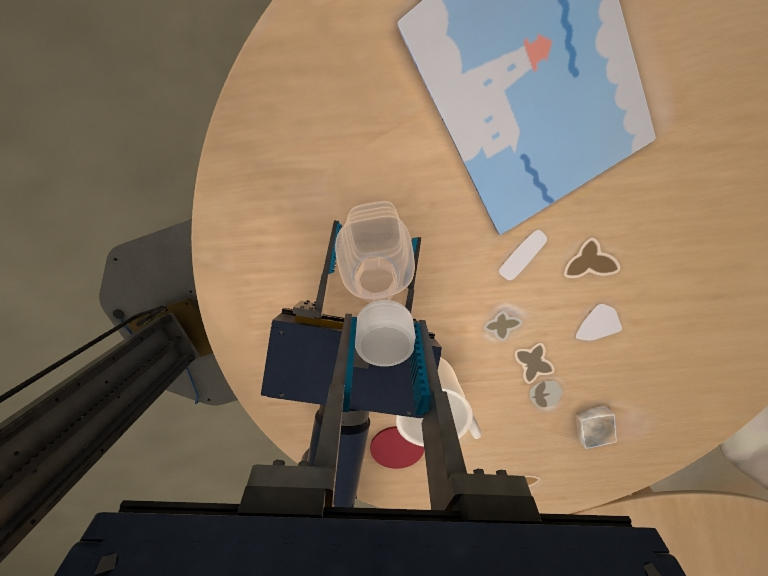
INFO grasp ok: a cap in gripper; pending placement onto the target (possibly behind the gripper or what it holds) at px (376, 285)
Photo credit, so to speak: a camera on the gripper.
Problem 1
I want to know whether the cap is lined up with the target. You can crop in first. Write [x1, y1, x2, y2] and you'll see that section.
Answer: [320, 260, 450, 390]
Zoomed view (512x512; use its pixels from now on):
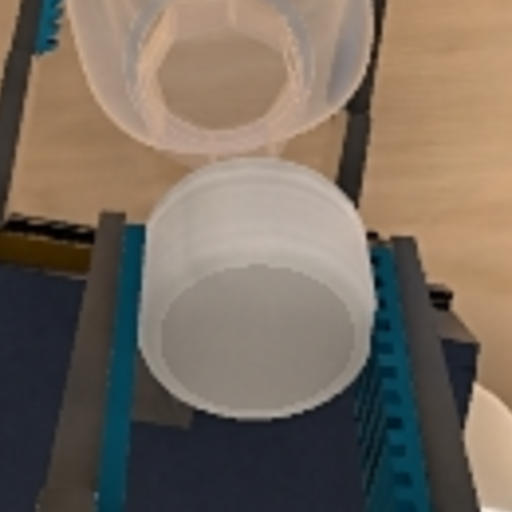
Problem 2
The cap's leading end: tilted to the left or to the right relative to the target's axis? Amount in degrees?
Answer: Right, 1°
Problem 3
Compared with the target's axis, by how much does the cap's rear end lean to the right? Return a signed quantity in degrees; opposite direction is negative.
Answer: -1
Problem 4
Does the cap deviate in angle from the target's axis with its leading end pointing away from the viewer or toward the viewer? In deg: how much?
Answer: Toward, 11°
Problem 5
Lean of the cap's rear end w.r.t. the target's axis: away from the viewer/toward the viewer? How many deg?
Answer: Away, 11°
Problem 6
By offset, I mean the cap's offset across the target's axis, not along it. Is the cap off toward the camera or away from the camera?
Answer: away from the camera
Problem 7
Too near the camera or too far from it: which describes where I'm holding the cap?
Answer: Too far from it.
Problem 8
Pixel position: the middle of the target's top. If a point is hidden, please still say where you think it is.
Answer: (221, 100)
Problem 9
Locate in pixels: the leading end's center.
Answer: (253, 239)
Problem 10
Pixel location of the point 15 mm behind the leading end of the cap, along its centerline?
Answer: (255, 307)
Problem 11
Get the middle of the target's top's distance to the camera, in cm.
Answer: 19.5 cm
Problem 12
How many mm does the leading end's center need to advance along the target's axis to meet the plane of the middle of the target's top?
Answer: 19.8 mm
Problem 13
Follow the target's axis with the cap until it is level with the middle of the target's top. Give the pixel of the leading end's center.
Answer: (250, 184)
